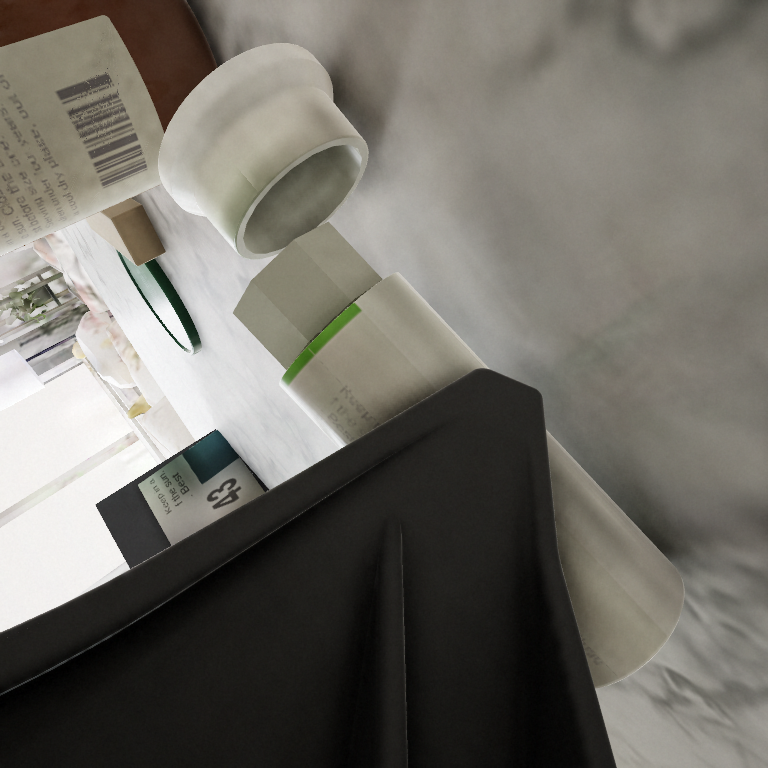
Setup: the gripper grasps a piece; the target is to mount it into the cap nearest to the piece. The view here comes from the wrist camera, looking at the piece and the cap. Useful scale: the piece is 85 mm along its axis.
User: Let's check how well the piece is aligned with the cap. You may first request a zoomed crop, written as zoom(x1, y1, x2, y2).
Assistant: zoom(30, 90, 500, 560)
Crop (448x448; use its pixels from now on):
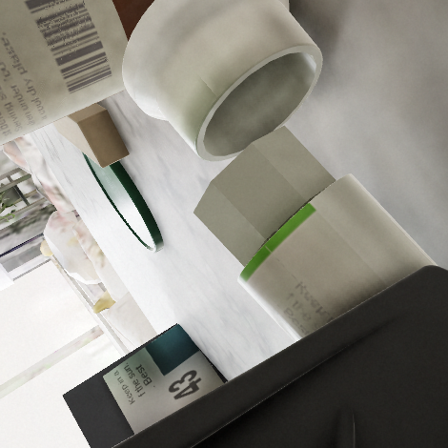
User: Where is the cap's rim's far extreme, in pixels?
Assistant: [275, 128]
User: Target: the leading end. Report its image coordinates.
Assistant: [243, 173]
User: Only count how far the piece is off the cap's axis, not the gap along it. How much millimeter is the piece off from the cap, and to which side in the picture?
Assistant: 10.2 mm to the left
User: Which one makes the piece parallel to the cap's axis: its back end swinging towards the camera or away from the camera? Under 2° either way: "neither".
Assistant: towards
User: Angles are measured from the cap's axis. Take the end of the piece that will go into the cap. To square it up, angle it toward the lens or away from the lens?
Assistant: Away from the lens
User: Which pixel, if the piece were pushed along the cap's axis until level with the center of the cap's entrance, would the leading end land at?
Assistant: [221, 147]
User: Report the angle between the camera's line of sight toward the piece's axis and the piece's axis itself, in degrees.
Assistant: 76
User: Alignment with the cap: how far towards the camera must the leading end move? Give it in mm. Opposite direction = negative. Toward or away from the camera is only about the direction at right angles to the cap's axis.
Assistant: 2.1
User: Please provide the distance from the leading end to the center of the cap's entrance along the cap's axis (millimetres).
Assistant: 6.4
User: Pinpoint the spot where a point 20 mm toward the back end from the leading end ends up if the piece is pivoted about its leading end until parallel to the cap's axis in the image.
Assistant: [311, 256]
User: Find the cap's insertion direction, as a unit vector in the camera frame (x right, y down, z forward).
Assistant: [-0.63, -0.77, 0.08]
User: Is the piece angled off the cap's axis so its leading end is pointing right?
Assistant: no
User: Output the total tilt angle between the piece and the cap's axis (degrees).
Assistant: 6
